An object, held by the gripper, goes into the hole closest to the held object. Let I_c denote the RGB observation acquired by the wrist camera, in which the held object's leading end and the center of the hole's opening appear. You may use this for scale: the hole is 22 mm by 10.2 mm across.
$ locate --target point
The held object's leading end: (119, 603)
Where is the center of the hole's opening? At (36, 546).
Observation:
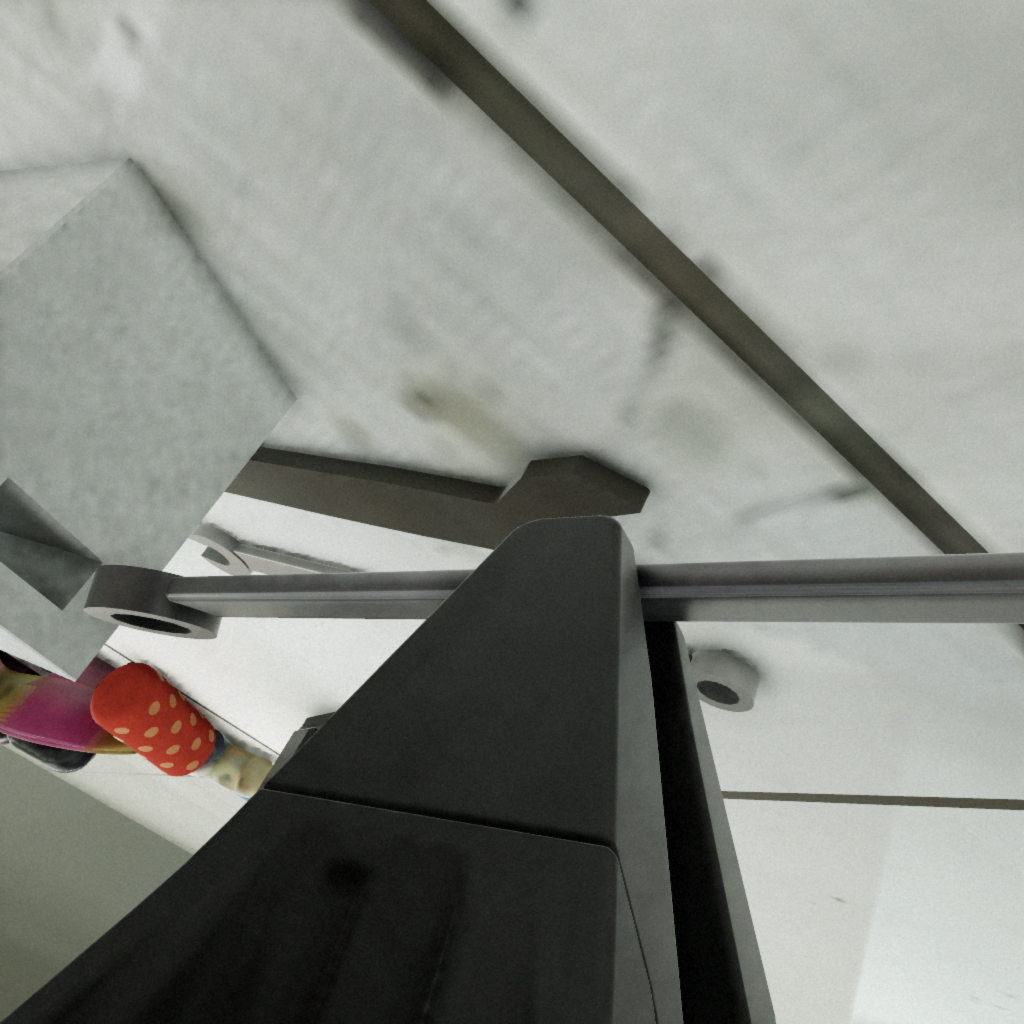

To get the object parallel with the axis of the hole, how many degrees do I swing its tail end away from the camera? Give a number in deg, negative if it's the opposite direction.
+5
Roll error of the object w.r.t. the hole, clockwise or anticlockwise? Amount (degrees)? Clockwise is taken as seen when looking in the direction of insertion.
19 degrees anticlockwise
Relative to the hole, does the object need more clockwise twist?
Yes.
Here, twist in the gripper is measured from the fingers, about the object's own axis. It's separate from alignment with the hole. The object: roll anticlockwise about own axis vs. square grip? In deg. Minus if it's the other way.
+19
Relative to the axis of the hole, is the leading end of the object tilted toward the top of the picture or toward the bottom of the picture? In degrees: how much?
11 degrees down
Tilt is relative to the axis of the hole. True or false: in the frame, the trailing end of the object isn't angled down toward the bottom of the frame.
True
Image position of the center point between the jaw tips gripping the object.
(618, 578)
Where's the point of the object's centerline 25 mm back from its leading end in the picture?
(235, 603)
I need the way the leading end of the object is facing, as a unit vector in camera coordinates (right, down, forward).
[-0.85, 0.06, 0.53]
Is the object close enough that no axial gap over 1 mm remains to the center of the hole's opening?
no
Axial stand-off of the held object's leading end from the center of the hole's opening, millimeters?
23 mm
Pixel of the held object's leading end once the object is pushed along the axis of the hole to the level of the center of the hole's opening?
(31, 574)
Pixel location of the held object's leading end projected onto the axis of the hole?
(124, 573)
